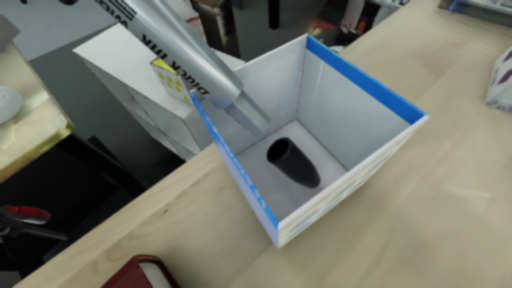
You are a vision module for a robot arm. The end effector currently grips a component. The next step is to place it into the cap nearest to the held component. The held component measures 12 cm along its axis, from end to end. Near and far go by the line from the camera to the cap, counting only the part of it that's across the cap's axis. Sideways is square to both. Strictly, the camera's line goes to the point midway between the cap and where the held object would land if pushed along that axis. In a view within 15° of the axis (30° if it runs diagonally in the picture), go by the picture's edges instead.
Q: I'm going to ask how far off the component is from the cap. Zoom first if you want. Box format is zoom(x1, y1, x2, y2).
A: zoom(170, 20, 310, 160)
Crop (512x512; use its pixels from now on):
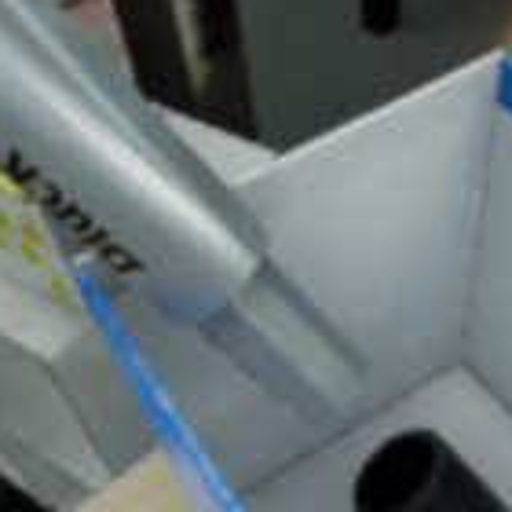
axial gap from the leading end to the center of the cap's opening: 22.7 mm
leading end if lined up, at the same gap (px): [322, 404]
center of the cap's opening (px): [396, 473]
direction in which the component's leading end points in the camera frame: [0.64, 0.56, 0.52]
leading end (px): [333, 391]

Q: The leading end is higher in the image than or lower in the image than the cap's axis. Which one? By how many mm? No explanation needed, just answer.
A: higher, 3.1 mm

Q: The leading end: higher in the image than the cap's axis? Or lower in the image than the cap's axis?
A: higher
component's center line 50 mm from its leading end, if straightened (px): [113, 180]
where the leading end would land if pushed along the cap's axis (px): [407, 462]
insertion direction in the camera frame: [0.64, 0.56, 0.52]
